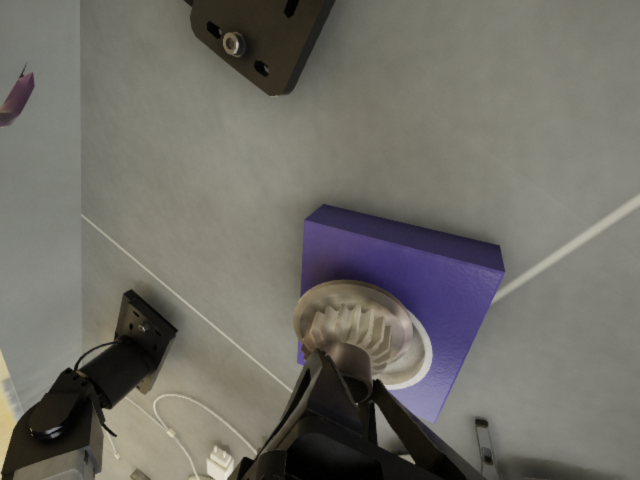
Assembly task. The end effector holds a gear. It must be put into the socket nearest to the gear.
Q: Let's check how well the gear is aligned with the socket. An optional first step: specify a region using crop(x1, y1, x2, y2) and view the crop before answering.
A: crop(190, 170, 500, 480)
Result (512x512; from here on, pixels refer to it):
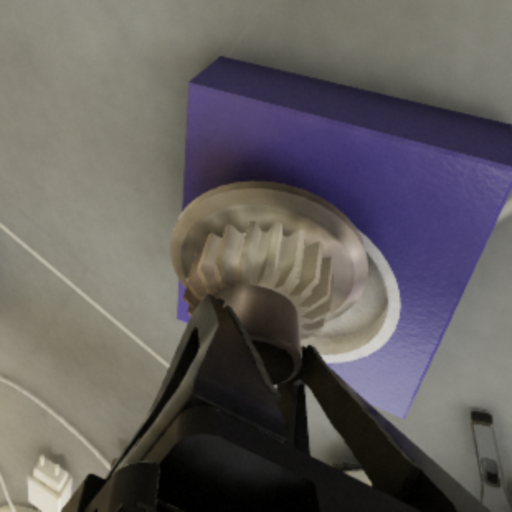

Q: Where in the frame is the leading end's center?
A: (266, 255)

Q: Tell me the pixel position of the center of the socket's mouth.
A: (294, 285)

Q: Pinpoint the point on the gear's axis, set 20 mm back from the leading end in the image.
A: (261, 296)

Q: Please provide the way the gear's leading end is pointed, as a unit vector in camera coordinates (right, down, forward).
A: [0.19, -0.54, 0.82]

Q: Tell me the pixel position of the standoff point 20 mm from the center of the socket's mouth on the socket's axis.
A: (280, 319)

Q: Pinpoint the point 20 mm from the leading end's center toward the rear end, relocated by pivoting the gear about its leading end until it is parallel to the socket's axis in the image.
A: (249, 290)

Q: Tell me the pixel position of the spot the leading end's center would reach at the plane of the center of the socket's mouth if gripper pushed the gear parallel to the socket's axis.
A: (276, 235)

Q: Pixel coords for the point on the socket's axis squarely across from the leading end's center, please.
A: (285, 307)

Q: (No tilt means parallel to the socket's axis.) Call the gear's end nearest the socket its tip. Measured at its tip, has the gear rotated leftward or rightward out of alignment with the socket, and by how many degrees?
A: Leftward, 13.9°

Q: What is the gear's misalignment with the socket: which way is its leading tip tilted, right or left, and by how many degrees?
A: Left, 13.9 degrees

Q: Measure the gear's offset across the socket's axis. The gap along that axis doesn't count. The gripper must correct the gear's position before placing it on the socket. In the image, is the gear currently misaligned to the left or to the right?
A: To the left

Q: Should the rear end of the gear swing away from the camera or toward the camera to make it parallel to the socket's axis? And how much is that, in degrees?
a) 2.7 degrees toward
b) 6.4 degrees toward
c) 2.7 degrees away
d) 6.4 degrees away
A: a

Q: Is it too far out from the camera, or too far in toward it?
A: Too far in toward the camera, 22.7 mm.

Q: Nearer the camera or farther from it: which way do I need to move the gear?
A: Farther from it.
